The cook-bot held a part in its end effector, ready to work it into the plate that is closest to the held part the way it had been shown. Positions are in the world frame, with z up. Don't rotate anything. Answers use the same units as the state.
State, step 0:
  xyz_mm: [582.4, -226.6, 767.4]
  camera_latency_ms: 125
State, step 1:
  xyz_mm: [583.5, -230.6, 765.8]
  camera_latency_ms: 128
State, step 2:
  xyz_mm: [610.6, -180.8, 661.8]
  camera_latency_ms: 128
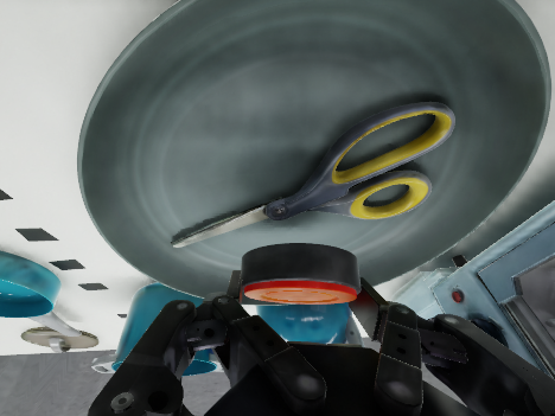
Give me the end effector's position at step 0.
[582.4, -226.6, 767.4]
